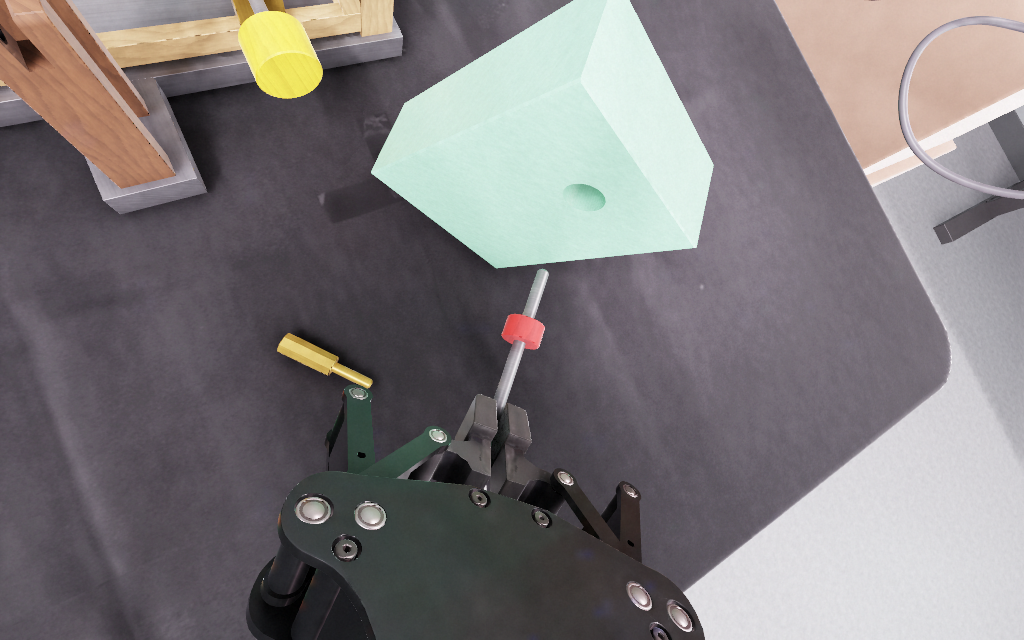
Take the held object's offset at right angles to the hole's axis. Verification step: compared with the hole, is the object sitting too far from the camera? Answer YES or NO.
YES
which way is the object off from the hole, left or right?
left
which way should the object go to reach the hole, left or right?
right
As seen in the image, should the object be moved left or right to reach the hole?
Right
